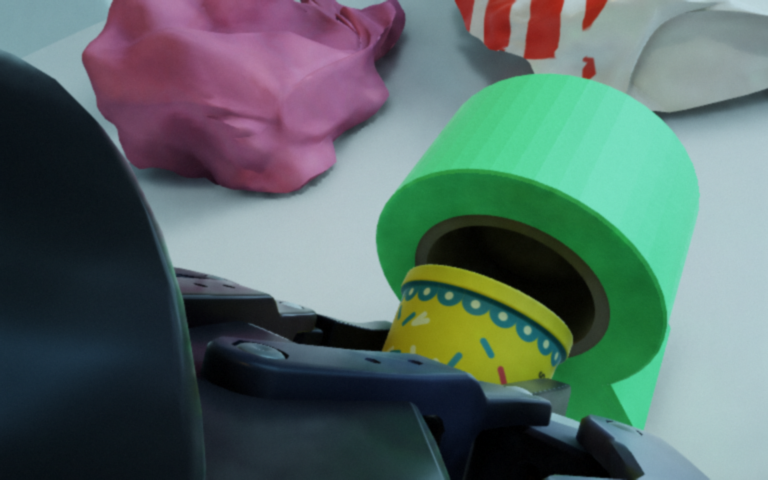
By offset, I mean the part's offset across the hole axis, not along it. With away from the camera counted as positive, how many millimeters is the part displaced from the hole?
-0.8 mm
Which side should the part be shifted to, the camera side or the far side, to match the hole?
The far side, 0.8 mm.
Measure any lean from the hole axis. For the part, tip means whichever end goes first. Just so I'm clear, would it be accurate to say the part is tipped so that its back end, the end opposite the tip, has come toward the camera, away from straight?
No
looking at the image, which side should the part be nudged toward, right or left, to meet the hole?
right
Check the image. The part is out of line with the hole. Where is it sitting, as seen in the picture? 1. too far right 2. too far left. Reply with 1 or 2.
2
